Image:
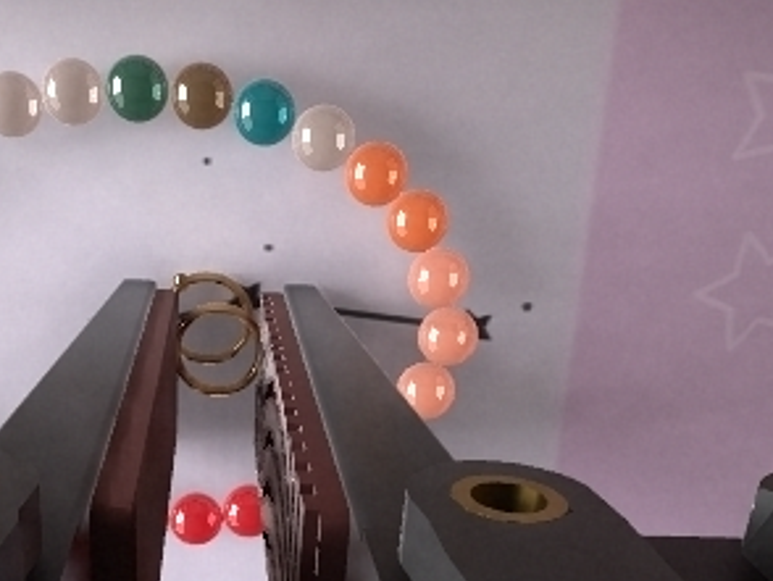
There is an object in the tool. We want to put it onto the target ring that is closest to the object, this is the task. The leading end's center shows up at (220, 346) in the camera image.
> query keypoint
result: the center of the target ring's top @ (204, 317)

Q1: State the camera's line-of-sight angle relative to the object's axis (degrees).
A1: 15°
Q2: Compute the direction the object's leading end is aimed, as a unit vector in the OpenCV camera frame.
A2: [-0.02, -0.40, 0.92]
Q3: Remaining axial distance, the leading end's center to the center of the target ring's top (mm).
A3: Can't tell exactly from nearly end-on: roughly 0 to 8 mm. A side view would help.
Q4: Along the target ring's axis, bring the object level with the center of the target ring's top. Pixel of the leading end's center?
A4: (221, 343)
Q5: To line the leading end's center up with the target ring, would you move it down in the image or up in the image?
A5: Up
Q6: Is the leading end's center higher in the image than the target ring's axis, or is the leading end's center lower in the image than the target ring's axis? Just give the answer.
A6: Lower
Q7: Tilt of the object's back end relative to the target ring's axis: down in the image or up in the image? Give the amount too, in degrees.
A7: Can't tell exactly from this view: probably between 19° up and 9° down. I'd look again from closer, or from another side.
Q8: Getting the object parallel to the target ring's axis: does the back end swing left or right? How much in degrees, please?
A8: Hard to tell from this view: somewhere between 8° left and 20° right. I'd look again from closer, or from another side.
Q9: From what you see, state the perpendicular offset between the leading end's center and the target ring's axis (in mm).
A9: 4 mm
